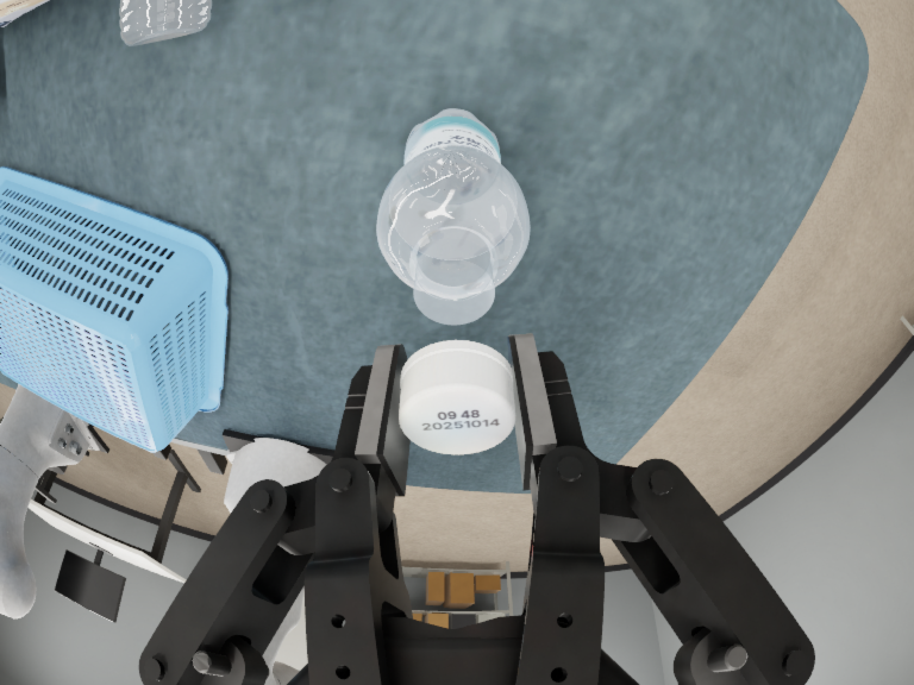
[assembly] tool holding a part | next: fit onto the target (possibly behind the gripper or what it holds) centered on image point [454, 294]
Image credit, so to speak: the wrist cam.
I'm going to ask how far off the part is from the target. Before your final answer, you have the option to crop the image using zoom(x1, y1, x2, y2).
zoom(350, 210, 590, 450)
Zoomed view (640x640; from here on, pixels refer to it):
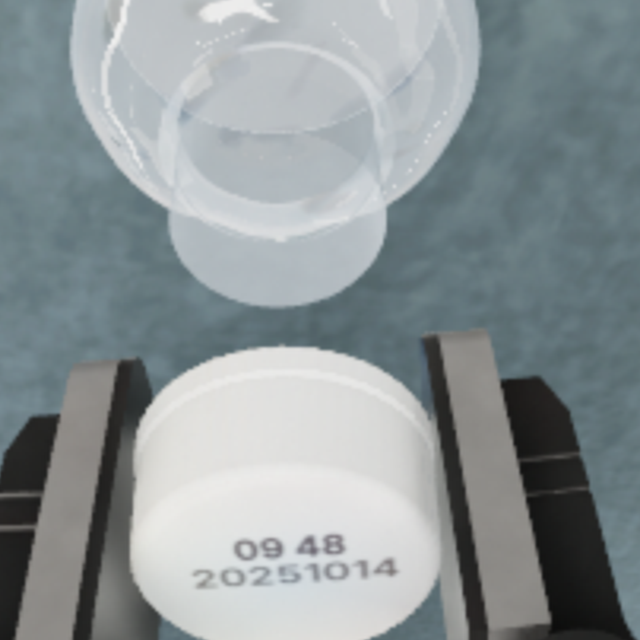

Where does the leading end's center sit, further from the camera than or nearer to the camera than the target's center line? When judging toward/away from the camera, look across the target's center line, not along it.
Further

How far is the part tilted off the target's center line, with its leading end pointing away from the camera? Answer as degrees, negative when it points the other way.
+2

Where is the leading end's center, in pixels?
[285, 457]

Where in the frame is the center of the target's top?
[277, 224]

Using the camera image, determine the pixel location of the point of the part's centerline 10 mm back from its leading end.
[285, 535]

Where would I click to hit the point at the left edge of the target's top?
[168, 227]

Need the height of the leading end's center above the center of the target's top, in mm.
26.6

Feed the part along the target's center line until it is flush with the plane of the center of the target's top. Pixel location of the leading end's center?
[282, 287]
